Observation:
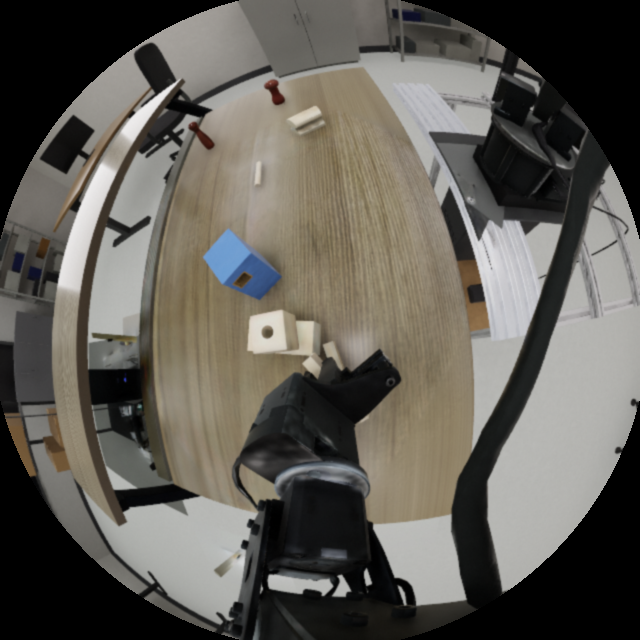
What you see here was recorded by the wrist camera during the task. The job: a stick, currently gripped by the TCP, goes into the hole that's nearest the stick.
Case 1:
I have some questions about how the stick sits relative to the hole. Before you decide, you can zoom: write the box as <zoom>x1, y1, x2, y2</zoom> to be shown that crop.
<zoom>200, 250, 360, 410</zoom>
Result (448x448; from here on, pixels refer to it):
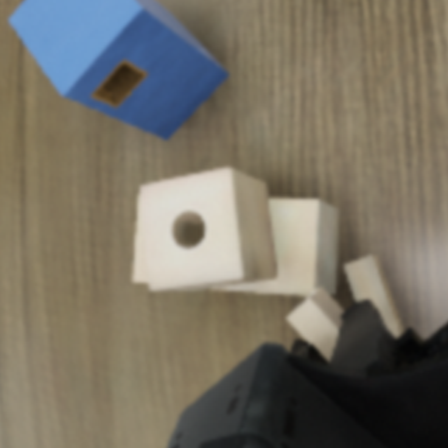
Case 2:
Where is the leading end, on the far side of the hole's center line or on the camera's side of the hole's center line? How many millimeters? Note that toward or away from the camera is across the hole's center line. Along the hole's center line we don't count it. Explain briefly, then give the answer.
Leading end at (303, 301), hole at (119, 84)
Gap along the axis ≈ 88.6 mm
Pushed straight in, it lands at (126, 94)
Its miss has a component of 12.1 px away from the camera
Scale that way ≈ 1.71 px/mm
Offset = 12.1 / 1.71 = 7.1 mm
Answer: 7.1 mm to the far side
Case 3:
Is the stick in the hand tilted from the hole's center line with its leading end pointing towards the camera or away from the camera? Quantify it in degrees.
12° towards
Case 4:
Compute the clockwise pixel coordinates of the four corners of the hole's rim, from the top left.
(123, 63), (144, 75), (117, 104), (94, 94)
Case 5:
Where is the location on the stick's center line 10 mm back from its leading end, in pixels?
(327, 327)
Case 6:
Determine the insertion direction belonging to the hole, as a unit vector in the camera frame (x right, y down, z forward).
[-0.67, -0.71, 0.24]
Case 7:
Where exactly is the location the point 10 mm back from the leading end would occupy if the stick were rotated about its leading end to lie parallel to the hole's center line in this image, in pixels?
(327, 328)
